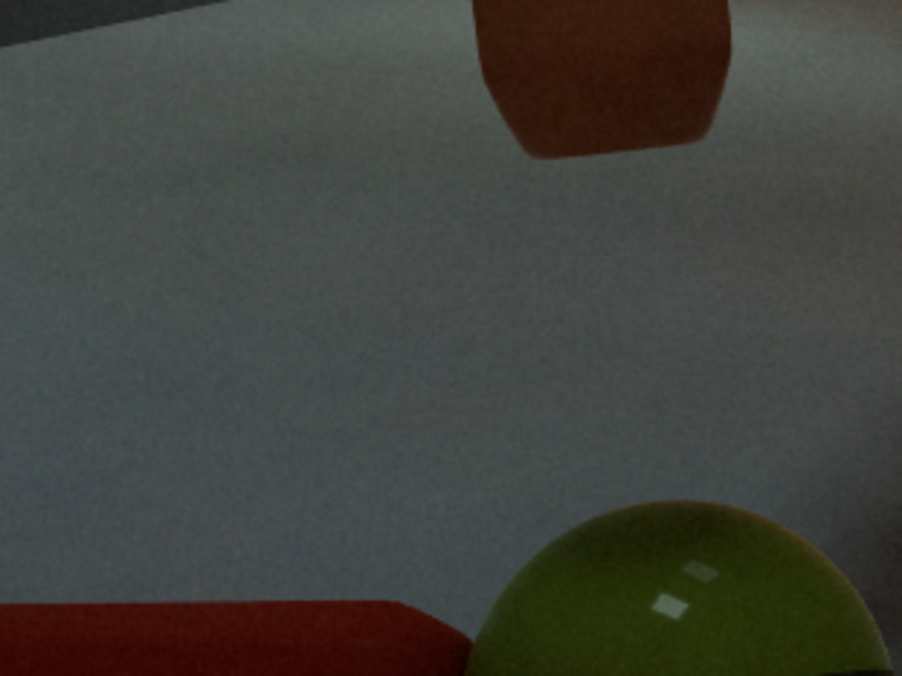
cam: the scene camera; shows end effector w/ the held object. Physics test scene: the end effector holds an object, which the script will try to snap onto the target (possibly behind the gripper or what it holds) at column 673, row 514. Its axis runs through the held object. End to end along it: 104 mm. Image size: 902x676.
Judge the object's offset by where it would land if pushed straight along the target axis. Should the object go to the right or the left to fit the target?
It should go to the right.
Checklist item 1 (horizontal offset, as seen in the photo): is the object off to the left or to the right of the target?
Left
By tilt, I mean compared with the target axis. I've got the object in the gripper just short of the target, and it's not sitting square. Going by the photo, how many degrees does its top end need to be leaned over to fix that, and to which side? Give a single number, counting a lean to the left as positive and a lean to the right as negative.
-5°
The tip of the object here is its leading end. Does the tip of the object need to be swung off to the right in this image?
No.
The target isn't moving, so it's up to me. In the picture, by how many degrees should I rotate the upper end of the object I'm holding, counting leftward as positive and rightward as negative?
-5°
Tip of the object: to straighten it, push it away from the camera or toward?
Away
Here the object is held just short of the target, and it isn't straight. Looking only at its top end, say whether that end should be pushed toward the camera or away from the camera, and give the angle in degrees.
Toward the camera, 12°
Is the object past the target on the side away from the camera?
No
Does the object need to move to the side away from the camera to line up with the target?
Yes
